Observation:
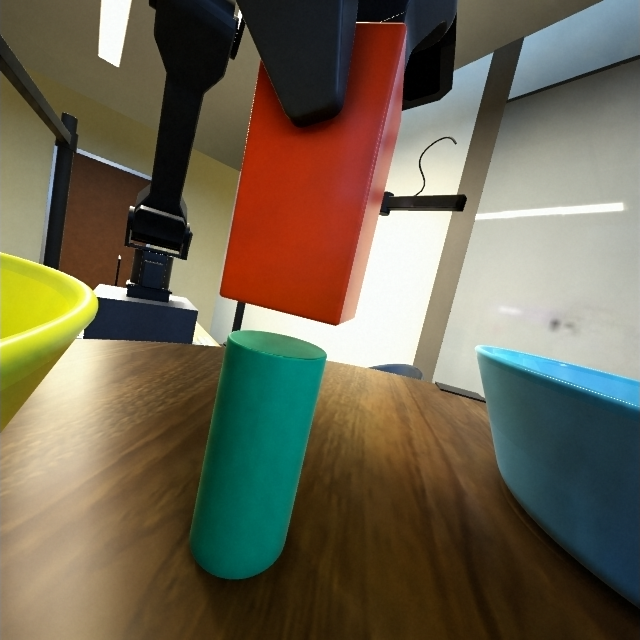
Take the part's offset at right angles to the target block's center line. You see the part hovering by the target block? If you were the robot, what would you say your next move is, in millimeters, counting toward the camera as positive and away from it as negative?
-2.1 mm
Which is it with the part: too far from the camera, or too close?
Too close to the camera, 2.1 mm.
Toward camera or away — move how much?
2.1 mm away from the camera.
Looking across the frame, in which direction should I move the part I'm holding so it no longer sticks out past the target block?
To the left.
